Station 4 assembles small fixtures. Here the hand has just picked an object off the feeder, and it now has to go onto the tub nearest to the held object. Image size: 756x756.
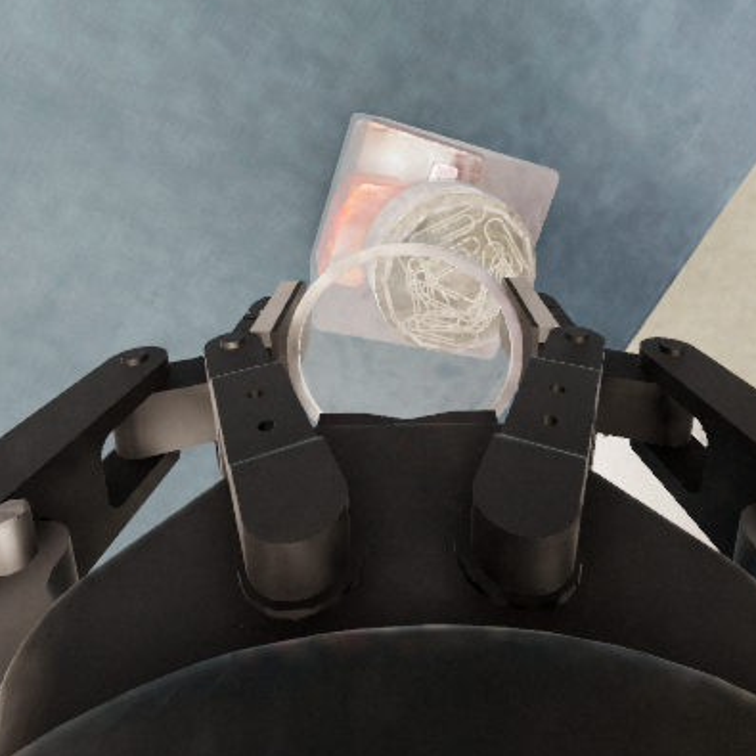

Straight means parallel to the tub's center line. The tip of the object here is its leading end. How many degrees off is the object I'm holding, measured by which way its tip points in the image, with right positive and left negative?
11°

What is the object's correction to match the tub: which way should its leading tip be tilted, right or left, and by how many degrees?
Left, 11 degrees

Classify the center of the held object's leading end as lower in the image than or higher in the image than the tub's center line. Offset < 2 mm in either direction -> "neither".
lower

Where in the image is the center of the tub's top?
[461, 279]

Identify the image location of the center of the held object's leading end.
[405, 336]

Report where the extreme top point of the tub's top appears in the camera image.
[463, 201]

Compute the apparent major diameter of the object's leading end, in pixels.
217

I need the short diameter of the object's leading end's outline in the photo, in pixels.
199

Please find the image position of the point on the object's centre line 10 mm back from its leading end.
[405, 353]

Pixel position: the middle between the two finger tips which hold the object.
[404, 310]

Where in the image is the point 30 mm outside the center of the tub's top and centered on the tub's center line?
[494, 315]

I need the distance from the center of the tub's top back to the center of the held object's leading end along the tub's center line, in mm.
27

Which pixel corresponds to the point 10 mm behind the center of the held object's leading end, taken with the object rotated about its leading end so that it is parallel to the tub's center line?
[413, 353]

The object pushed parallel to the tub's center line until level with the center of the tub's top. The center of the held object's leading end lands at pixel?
[389, 300]

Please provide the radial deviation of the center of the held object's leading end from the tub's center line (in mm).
26
